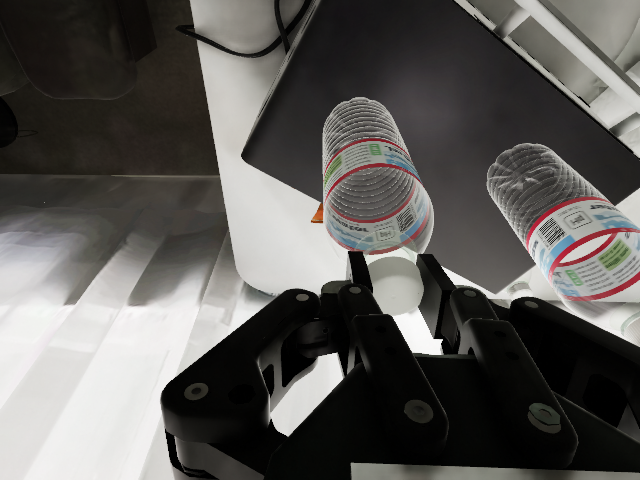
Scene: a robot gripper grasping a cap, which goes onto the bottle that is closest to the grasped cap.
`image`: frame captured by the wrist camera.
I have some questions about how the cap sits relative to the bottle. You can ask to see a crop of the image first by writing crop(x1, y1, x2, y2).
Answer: crop(320, 210, 430, 320)
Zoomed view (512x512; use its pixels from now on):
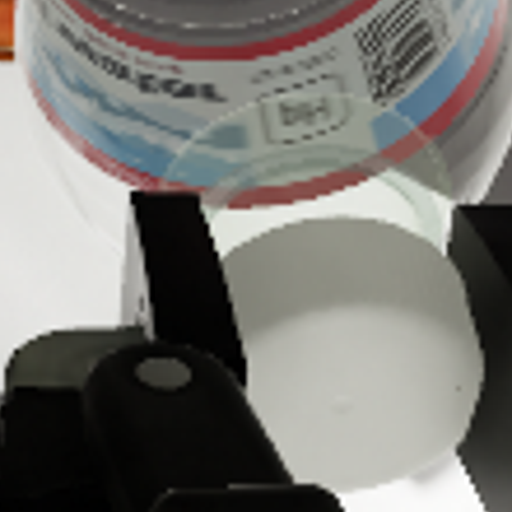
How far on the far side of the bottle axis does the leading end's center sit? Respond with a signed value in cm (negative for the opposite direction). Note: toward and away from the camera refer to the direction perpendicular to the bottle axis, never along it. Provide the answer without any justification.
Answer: -0.35
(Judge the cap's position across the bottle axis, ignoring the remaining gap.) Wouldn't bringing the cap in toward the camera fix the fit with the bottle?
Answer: No
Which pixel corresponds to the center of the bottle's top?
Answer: (310, 257)
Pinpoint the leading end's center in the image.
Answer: (324, 322)
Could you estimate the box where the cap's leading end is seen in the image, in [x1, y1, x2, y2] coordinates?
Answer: [185, 216, 466, 417]
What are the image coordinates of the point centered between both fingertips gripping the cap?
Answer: (313, 281)
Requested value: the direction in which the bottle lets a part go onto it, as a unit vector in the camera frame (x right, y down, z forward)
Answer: [0.01, -0.62, 0.79]
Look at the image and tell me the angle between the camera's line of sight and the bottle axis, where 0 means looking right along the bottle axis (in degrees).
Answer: 43°
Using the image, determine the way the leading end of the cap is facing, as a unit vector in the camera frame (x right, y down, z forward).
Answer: [0.01, -0.61, 0.79]
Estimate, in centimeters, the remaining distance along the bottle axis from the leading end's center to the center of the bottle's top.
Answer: 1.33 cm
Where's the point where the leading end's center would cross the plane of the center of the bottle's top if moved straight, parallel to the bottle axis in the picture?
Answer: (306, 233)
